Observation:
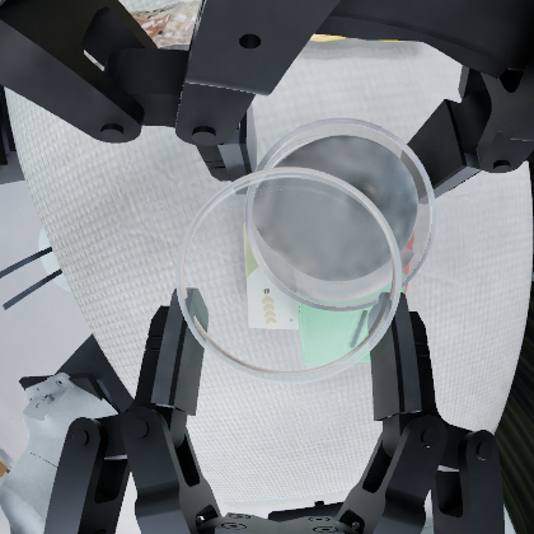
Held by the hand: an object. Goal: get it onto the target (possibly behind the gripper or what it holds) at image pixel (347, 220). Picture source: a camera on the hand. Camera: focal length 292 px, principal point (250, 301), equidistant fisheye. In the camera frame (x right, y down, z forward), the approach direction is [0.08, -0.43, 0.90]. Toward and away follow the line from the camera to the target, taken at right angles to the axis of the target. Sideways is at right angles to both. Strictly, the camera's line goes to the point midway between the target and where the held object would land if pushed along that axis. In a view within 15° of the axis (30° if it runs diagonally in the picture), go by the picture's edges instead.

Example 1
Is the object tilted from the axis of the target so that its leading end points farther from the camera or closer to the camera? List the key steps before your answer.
If it were straight, the object would be seen about 22° from end-on
It's seen about 19° from end-on
Its tail end leans 22 - 19 = 3° closer to the camera, so its leading end points farther from the camera
So: Farther
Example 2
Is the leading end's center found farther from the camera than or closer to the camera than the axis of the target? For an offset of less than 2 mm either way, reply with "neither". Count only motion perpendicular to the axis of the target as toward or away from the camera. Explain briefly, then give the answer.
Leading end at (289, 281), target at (347, 220)
Gap along the axis ≈ 5.0 mm
Pushed straight on, it lands at (288, 275)
Its miss has a component of 23.1 px farther from the camera
Scale that way ≈ 3.32 px/mm
Offset = 23.1 / 3.32 = 7.0 mm
So: Farther
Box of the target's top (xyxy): [244, 116, 438, 313]
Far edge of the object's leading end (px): (333, 364)
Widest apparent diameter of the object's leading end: 215 px
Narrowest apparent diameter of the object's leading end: 205 px
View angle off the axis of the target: 16 degrees
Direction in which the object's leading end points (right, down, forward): [0.09, -0.38, 0.92]
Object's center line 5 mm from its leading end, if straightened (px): (290, 288)
